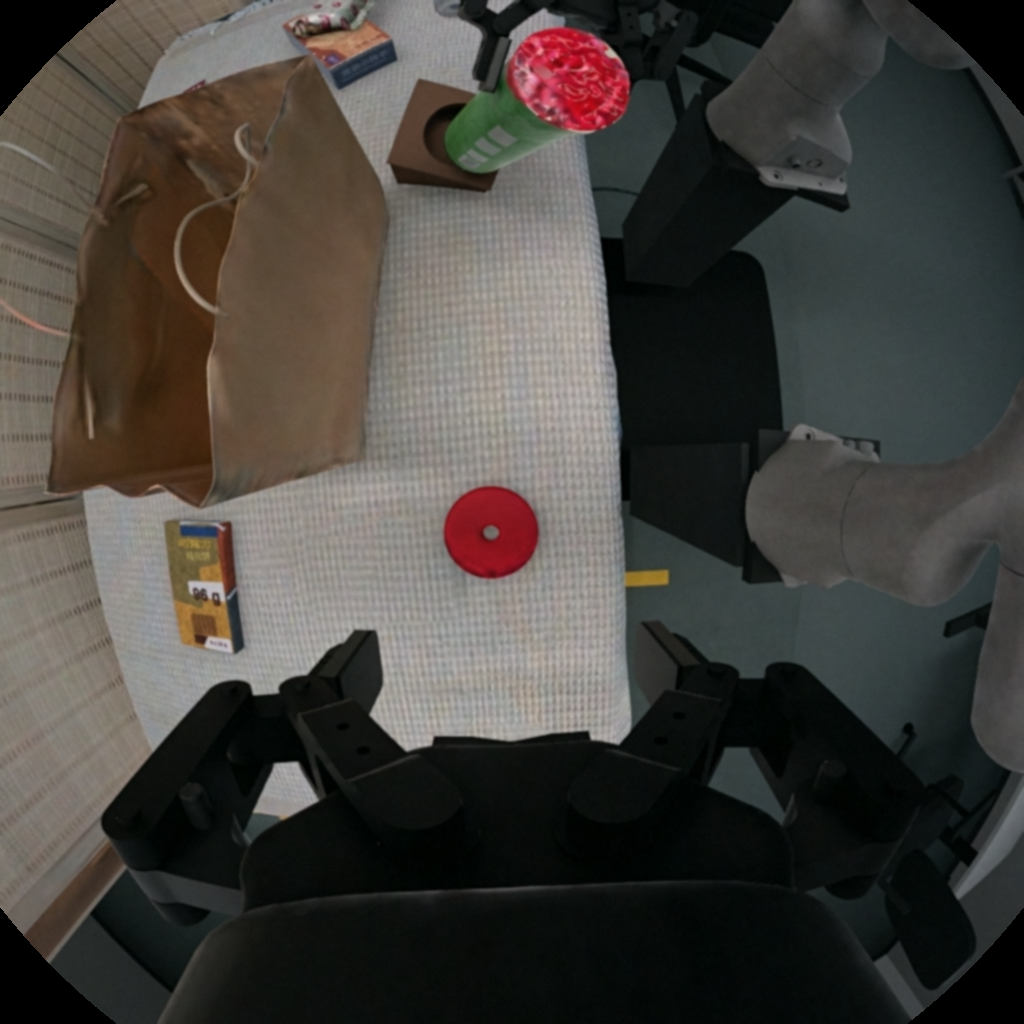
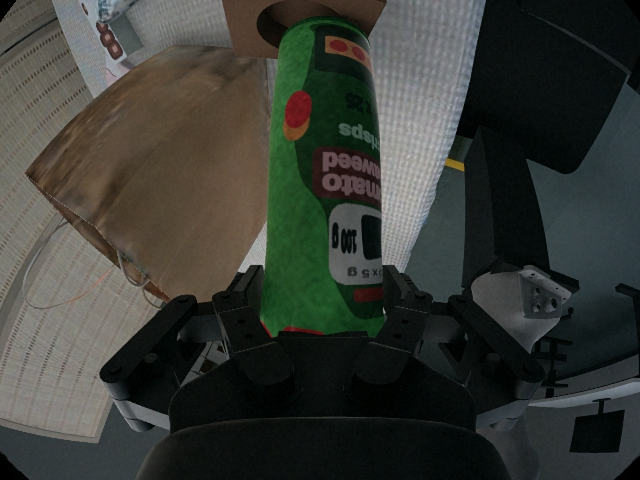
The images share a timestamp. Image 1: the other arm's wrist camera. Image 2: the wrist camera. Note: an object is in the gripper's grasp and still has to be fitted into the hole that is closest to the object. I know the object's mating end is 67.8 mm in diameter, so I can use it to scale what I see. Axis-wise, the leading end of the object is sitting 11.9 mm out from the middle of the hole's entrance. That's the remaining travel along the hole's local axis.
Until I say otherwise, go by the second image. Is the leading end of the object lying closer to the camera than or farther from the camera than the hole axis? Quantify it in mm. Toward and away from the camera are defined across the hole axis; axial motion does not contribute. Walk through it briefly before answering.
Leading end at (324, 48), hole at (302, 30)
Gap along the axis ≈ 11.9 mm
Pushed straight in, it lands at (326, 37)
Its miss has a component of 2.7 px farther from the camera
Scale that way ≈ 0.78 px/mm
Offset = 2.7 / 0.78 = 3.5 mm
Answer: farther, 3.5 mm

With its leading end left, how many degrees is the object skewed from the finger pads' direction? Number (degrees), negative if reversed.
-1

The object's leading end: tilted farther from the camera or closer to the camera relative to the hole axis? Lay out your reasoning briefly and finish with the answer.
If it were straight, the object would be seen about 52° from end-on
It's seen about 43° from end-on
Its back end leans 52 - 43 = 9° closer to the camera, so its leading end points farther from the camera
Answer: farther

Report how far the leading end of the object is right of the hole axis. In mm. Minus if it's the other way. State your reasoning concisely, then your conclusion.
Leading end at (324, 48), hole at (302, 30)
Gap along the axis ≈ 11.9 mm
Pushed straight in, it lands at (326, 37)
Its miss has a component of 25.6 px right
Scale that way ≈ 1.32 px/mm
Offset = 25.6 / 1.32 = 19.4 mm
Answer: 19.4

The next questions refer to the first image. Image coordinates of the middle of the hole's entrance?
(459, 134)

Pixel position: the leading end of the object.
(478, 142)

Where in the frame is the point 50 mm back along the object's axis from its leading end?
(493, 131)

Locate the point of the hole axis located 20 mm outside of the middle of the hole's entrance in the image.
(461, 132)

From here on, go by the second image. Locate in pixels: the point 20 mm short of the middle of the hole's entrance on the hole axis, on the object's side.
(297, 49)

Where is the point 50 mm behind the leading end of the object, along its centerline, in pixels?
(324, 97)

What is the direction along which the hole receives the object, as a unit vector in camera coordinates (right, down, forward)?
[0.13, -0.99, -0.05]

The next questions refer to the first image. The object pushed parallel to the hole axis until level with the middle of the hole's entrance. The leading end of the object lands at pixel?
(477, 143)

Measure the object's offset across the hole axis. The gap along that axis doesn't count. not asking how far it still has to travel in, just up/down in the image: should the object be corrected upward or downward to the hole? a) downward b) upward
b

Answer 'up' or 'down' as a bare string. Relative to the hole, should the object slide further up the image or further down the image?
up
